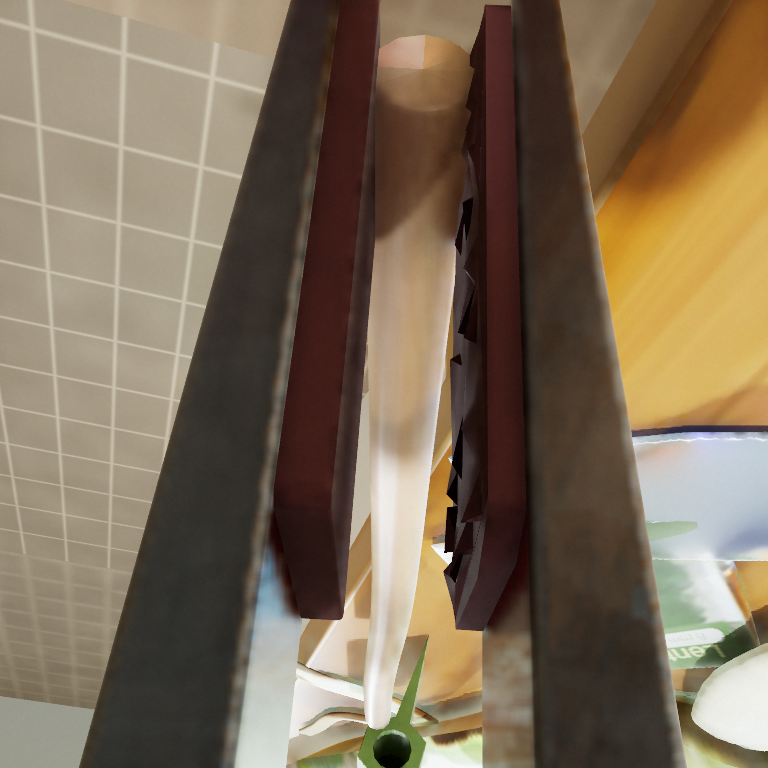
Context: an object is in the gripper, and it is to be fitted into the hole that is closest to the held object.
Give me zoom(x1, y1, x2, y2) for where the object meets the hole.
zoom(290, 638, 420, 768)
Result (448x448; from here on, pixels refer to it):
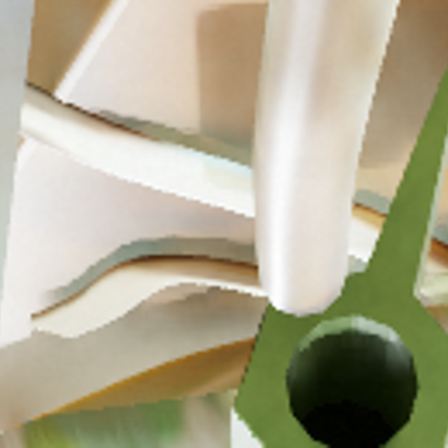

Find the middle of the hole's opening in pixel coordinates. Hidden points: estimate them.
(352, 383)

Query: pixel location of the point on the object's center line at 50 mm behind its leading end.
(309, 164)

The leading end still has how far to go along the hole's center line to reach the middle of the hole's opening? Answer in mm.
Hard to tell from nearly end-on: roughly 11 to 47 mm. A look from the side would help.

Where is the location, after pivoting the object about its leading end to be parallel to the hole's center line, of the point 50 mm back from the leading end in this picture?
(310, 107)

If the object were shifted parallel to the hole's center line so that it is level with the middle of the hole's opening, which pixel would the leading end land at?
(299, 330)

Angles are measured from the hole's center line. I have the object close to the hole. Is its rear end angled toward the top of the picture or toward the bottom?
Bottom

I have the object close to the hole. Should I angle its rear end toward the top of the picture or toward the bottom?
Top

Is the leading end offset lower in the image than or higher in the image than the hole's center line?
higher

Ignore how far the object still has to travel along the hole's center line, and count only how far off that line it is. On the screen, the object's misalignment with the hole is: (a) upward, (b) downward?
(a) upward
